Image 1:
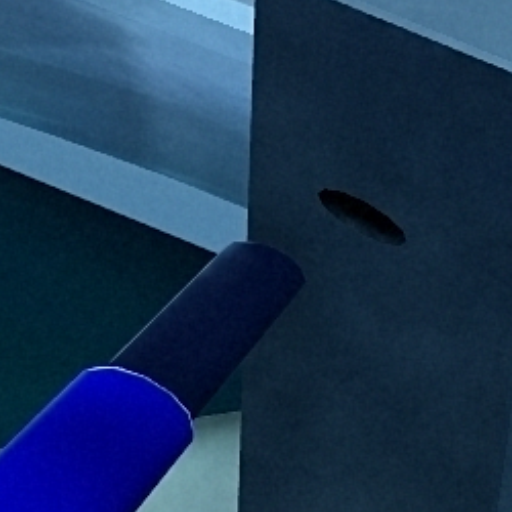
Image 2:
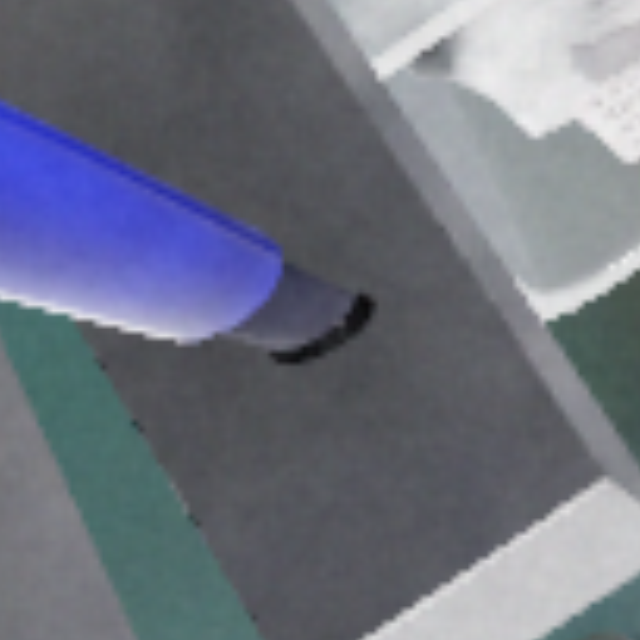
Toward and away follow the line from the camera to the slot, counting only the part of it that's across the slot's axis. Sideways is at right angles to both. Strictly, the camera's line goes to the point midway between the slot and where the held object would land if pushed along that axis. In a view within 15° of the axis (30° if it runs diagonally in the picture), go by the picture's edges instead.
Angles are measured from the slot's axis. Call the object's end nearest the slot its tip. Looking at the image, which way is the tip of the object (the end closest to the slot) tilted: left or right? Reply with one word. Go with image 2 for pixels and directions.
right
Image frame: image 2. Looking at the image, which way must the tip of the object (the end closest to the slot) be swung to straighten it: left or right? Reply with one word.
left
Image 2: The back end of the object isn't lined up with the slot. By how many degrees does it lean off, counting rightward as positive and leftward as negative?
-2°
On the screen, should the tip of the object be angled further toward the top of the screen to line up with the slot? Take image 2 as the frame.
No
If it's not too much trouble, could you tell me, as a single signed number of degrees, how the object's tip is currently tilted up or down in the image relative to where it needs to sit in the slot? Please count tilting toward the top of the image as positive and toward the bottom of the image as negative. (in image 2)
+5°
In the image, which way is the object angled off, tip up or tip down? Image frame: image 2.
Tip up
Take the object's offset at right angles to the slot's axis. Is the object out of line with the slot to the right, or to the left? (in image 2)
right
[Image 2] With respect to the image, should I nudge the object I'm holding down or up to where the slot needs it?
up
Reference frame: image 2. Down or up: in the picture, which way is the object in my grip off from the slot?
down
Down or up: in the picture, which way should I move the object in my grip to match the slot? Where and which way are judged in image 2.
up
